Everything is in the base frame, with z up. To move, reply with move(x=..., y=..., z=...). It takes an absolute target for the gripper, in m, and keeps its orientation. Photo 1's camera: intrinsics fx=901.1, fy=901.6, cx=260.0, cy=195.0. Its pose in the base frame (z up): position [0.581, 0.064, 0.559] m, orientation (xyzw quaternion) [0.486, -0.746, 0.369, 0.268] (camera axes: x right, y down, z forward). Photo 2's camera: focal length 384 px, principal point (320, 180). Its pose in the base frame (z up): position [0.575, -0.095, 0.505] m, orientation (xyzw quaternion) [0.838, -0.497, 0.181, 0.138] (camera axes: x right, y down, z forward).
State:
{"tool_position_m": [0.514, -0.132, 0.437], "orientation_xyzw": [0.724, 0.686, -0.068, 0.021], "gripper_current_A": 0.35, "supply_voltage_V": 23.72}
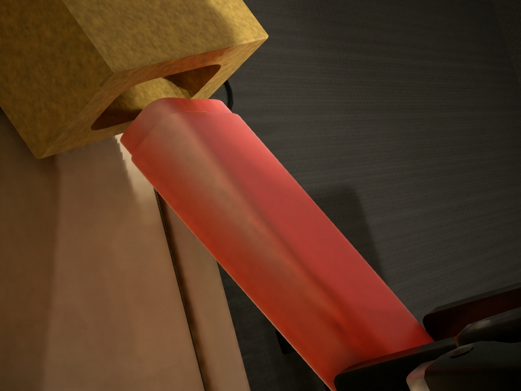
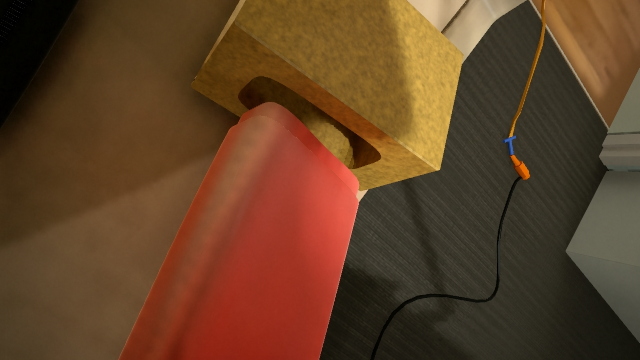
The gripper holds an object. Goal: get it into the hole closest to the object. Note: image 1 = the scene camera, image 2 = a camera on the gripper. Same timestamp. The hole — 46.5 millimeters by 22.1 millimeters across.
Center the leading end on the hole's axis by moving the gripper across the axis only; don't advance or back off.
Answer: move(x=0.514, y=-0.131, z=0.439)

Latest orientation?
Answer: [0.724, 0.686, -0.068, 0.021]
